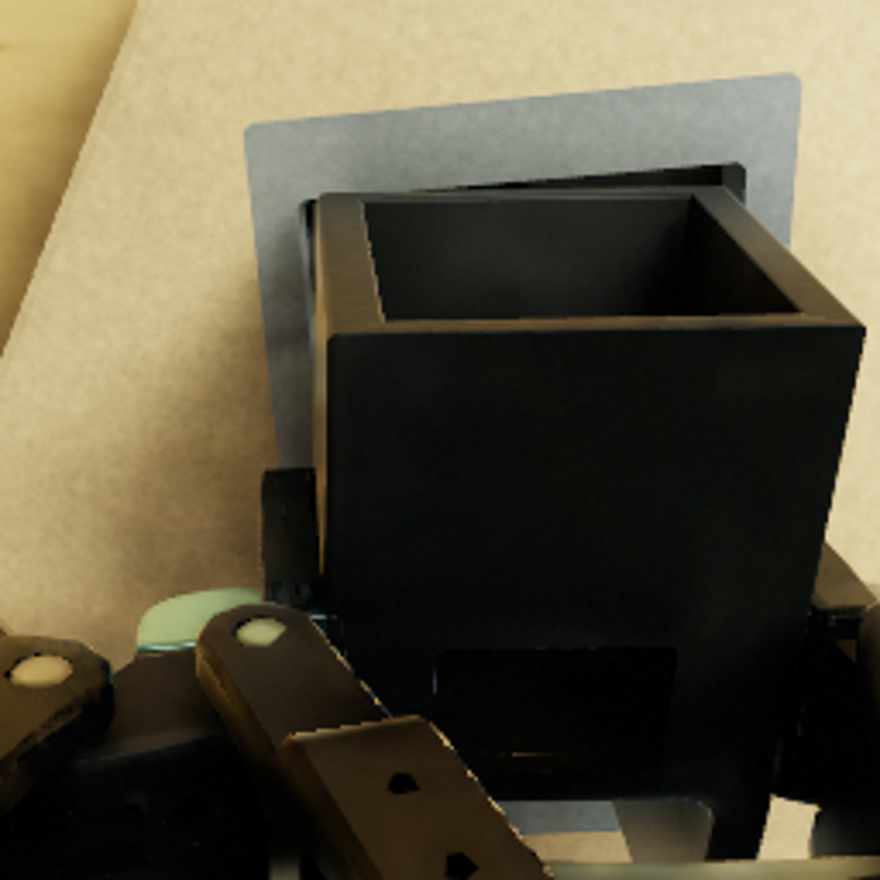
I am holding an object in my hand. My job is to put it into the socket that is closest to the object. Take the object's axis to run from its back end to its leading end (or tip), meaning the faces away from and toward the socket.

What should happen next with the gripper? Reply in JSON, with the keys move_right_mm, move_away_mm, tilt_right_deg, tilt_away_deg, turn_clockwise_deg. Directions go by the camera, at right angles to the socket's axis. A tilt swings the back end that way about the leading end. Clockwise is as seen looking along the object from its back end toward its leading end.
{"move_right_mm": 3.2, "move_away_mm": 2.5, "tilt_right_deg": -4, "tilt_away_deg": 0, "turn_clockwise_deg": -5}
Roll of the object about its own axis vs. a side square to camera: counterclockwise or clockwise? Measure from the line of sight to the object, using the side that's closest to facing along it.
Clockwise
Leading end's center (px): (497, 517)
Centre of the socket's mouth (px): (523, 518)
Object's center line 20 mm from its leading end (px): (523, 604)
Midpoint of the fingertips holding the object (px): (498, 535)
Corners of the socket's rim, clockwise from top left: (296, 198), (747, 162), (709, 778), (351, 791)
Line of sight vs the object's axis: 29.9°
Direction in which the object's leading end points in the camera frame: [-0.01, -0.48, 0.88]
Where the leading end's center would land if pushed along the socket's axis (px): (495, 504)
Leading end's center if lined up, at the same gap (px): (526, 530)
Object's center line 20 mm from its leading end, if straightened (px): (510, 607)
